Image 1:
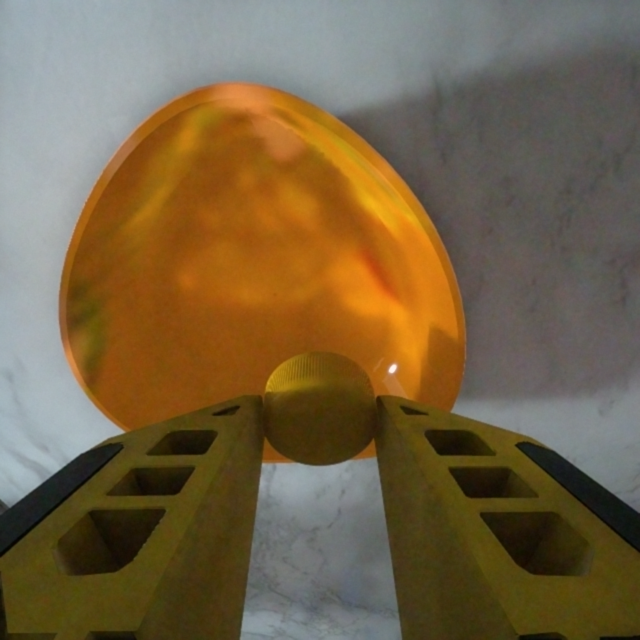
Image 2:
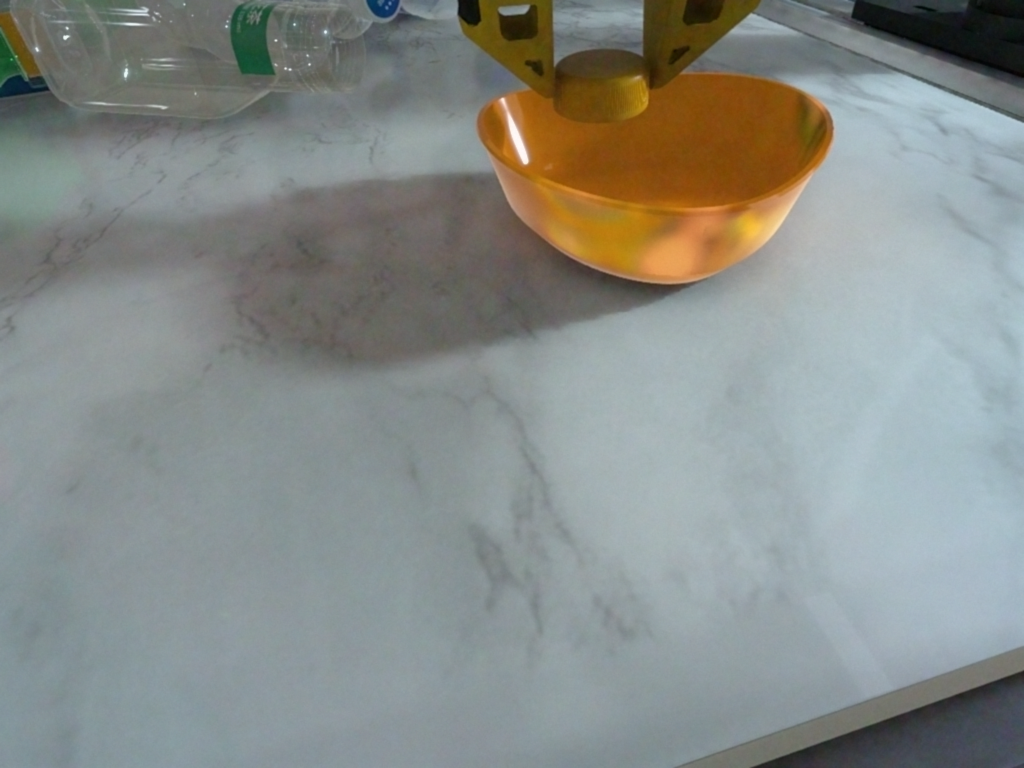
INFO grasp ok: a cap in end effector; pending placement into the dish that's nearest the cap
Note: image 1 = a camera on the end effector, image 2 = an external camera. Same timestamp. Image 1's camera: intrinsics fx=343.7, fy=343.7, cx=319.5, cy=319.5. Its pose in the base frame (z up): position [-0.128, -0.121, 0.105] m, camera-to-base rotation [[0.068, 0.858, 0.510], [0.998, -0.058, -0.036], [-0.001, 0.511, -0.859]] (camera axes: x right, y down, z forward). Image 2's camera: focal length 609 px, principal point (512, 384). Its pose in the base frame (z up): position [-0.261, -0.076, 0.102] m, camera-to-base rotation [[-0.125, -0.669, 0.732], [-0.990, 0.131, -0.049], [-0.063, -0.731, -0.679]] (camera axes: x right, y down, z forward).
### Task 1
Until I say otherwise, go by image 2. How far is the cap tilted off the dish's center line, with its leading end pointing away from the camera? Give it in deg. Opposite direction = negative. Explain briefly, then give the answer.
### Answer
Leading end at (599, 103)
10 mm back along its center line: (600, 70)
If it were straight, that would be at (600, 69)
The difference has a component of 0.6 px closer to the camera
At about 1.01 px/mm, that's 0.6 / 1.01 = 0.6 mm
Its tail end leans asin(0.6 / 10) = 3° that way, so its leading end points farther from the camera
=> 3
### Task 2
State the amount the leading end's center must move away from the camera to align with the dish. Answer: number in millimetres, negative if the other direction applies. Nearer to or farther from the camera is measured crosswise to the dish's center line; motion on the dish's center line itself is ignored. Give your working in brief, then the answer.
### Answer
Image 2: leading end at (599, 103), dish at (647, 124)
Image 1: leading end at (319, 396), dish at (272, 348)
Let g be the gap along the axis, d the offset away from image 2's camera, and s the offset to the right in image 2
s ≈ -15.2 mm
In image 2 it looks 5.9 mm out along the axis: 0.94 g + 0.34 d + 0.01 s = 5.9
In image 1 it looks 10.6 mm out along the axis: 0.59 g + 0.81 d + 0.02 s = 10.6
Solving: g = 2.1 mm, d = 11.9 mm
=> -11.9
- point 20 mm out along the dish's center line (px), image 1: (261, 403)
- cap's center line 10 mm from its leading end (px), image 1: (320, 422)
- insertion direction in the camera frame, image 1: [0.00, -0.51, 0.86]
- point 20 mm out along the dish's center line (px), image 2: (653, 52)
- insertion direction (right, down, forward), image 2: [0.06, 0.73, 0.68]
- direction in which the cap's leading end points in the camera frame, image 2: [0.07, 0.69, 0.72]
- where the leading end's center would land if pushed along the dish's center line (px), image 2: (599, 110)
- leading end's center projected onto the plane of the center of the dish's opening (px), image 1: (319, 391)
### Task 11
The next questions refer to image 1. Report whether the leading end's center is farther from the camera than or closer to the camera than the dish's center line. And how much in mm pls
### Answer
farther, 13.4 mm
